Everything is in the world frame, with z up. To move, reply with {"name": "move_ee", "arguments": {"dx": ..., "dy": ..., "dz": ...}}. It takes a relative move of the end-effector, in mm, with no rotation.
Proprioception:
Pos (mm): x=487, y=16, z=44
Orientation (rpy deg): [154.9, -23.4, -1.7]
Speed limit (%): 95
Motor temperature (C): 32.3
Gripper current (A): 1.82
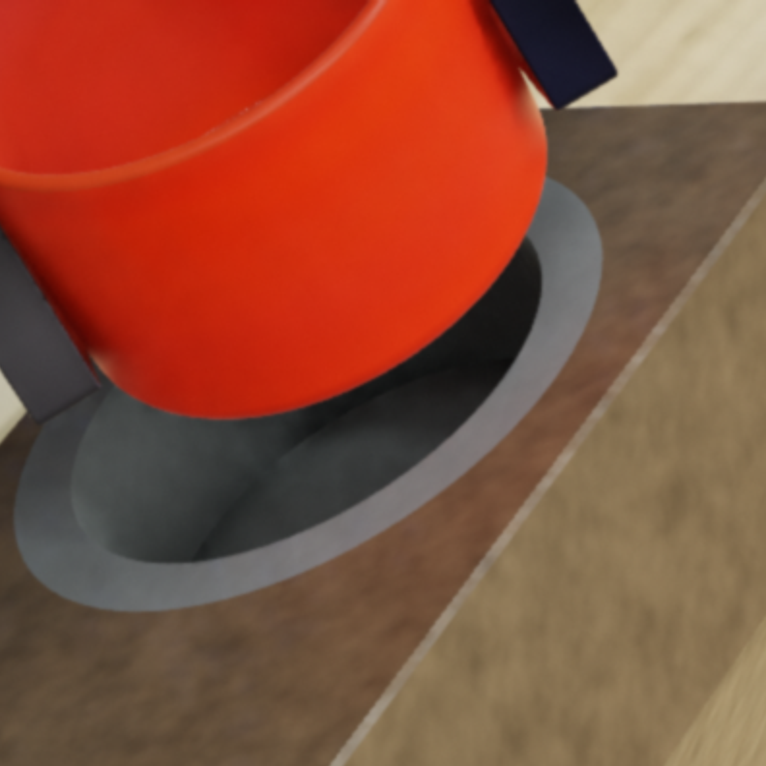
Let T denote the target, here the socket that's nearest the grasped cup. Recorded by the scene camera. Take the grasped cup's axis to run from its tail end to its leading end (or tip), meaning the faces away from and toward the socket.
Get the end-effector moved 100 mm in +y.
{"name": "move_ee", "arguments": {"dx": 0, "dy": 100, "dz": 0}}
